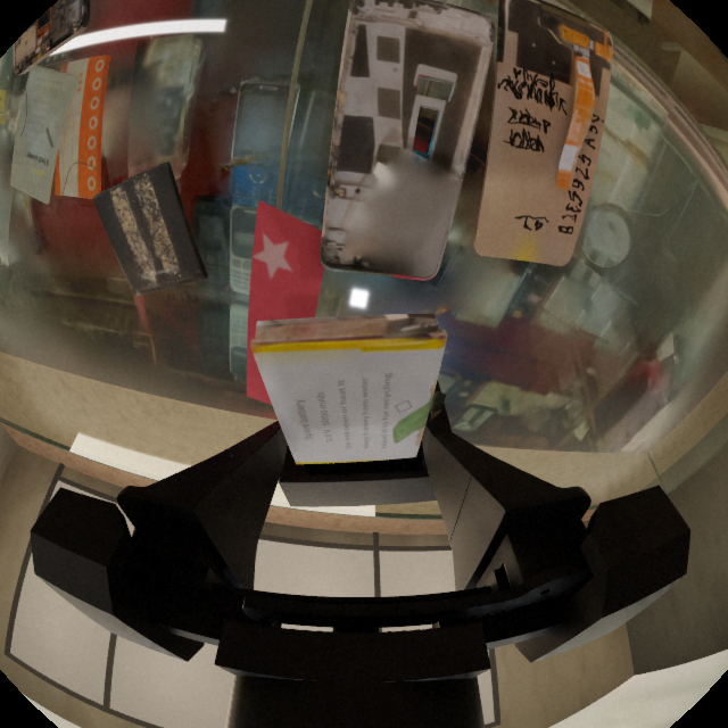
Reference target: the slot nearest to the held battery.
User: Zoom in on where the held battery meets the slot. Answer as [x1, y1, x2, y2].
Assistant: [190, 200, 530, 540]
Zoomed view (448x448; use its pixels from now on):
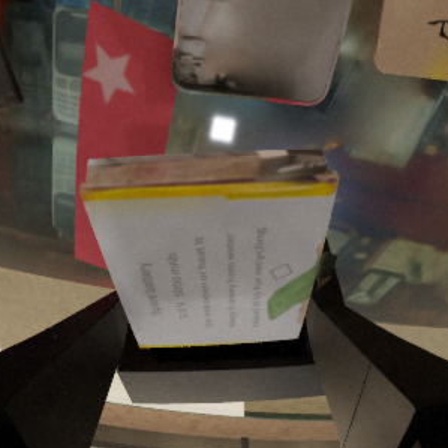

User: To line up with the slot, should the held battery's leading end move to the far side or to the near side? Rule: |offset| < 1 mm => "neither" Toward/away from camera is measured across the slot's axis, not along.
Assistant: far side

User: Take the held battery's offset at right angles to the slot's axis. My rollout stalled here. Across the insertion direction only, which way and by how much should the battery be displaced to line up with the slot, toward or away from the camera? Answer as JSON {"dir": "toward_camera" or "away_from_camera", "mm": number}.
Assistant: {"dir": "away_from_camera", "mm": 3}

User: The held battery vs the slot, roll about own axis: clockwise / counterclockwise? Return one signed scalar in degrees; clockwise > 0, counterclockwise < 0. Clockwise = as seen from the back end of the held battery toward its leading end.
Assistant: -1

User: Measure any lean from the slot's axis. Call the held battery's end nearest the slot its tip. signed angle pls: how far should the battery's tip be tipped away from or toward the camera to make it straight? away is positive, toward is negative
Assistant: -5°

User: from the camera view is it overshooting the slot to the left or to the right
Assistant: to the left

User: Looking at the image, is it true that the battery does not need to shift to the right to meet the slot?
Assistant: No
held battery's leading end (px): (218, 341)
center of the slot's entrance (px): (230, 350)
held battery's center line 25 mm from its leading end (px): (216, 308)
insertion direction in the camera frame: [0.00, 0.73, 0.68]
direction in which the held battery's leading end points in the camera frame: [0.01, 0.68, 0.74]
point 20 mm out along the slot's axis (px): (230, 324)
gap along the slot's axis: 13 mm
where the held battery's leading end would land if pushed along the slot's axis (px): (219, 357)
